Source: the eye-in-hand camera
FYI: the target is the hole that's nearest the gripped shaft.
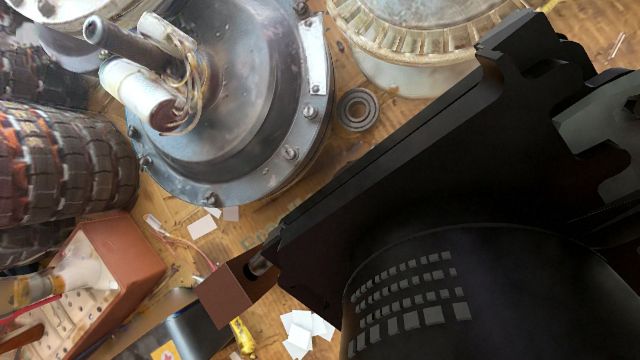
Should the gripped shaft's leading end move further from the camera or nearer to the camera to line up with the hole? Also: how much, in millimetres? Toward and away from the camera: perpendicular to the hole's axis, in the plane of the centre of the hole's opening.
Nearer, 0.4 mm
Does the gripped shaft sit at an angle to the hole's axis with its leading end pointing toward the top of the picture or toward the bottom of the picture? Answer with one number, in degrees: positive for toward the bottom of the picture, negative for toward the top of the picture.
3.9
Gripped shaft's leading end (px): (254, 269)
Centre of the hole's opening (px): (250, 271)
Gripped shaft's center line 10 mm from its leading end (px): (262, 261)
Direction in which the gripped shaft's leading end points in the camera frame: [-0.69, 0.67, 0.26]
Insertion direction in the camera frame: [-0.73, 0.62, 0.27]
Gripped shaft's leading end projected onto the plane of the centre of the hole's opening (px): (251, 271)
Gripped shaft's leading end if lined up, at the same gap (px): (254, 269)
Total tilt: 3.9 degrees
